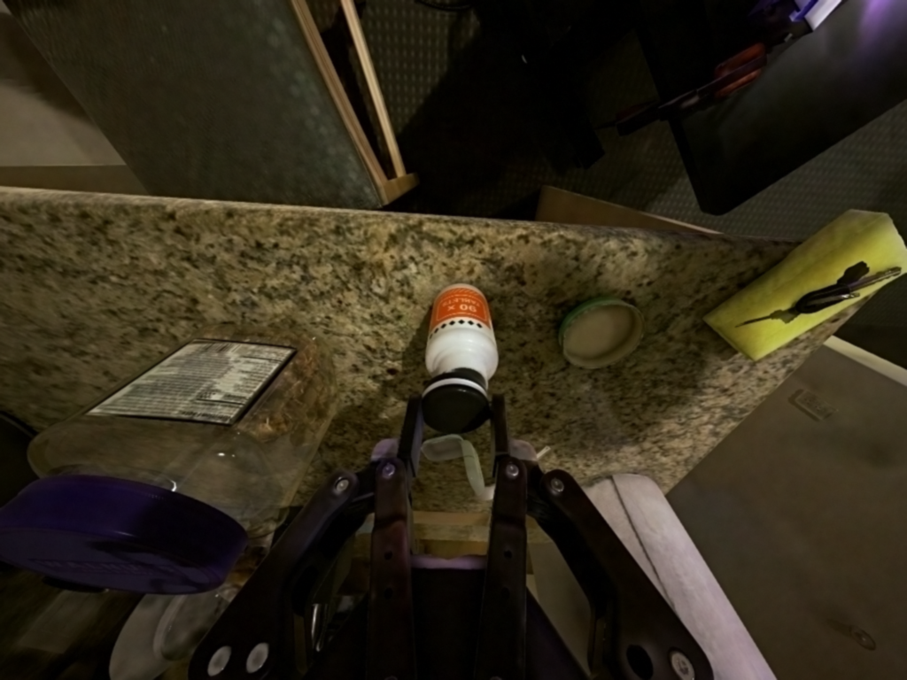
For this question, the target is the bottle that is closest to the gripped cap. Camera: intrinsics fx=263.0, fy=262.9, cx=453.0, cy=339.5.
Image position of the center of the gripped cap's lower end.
(454, 395)
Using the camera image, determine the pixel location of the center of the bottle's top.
(462, 385)
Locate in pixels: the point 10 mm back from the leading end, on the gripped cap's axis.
(454, 408)
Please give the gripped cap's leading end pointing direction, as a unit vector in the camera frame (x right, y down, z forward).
[0.00, -0.58, 0.82]
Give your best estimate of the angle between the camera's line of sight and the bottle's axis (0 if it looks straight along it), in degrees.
44 deg
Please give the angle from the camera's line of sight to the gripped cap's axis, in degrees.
47 deg
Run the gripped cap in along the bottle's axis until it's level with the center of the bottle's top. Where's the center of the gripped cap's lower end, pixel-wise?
(454, 391)
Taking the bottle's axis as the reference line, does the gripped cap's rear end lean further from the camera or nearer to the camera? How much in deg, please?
further, 1 deg
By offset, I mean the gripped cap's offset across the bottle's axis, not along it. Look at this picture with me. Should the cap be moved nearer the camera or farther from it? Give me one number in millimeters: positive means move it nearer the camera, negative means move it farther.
+5.2 mm
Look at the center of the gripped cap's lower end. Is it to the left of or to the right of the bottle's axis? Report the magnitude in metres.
left, 0.0047 m
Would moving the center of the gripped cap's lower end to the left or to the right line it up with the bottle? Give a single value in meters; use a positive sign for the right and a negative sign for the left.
0.0047
